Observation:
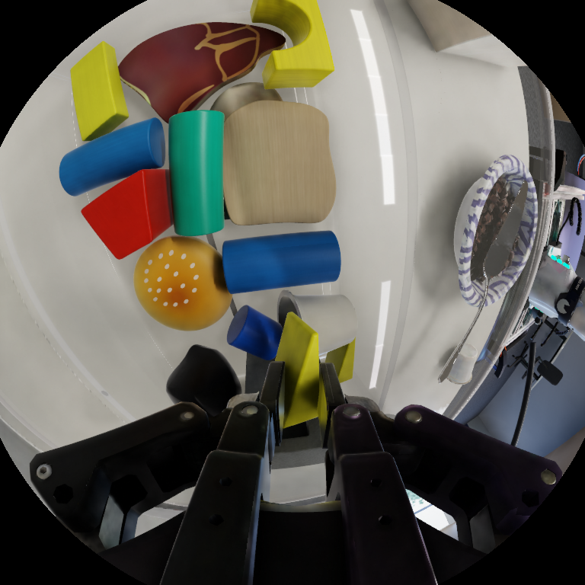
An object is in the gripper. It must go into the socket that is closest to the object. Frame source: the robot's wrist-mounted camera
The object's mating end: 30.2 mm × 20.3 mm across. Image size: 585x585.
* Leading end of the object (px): [291, 404]
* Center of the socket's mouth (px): [287, 414]
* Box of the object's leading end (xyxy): [266, 384, 320, 429]
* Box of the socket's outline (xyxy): [268, 391, 309, 440]
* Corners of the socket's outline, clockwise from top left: [268, 395], [302, 391], [309, 435], [271, 440]
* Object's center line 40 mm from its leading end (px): [282, 339]
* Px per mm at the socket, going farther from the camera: 1.4
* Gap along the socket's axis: 0.0163 m
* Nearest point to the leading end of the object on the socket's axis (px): [284, 401]
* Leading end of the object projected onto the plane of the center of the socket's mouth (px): [293, 418]
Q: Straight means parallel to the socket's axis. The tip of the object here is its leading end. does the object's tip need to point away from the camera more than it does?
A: yes
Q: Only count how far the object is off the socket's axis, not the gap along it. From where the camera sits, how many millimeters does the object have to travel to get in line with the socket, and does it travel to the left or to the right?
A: 2.8 mm, to the left
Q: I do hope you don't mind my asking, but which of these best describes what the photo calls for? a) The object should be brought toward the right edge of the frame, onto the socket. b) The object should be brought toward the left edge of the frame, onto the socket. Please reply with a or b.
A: b
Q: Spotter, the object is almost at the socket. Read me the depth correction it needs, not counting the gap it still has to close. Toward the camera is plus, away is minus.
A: -2.8 mm
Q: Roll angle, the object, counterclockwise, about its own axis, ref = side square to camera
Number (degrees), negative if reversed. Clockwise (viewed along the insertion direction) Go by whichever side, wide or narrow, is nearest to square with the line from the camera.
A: 15
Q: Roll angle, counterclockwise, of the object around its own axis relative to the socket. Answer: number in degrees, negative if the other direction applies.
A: 16
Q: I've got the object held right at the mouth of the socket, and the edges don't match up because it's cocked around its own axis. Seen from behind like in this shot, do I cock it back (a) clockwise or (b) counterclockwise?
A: a
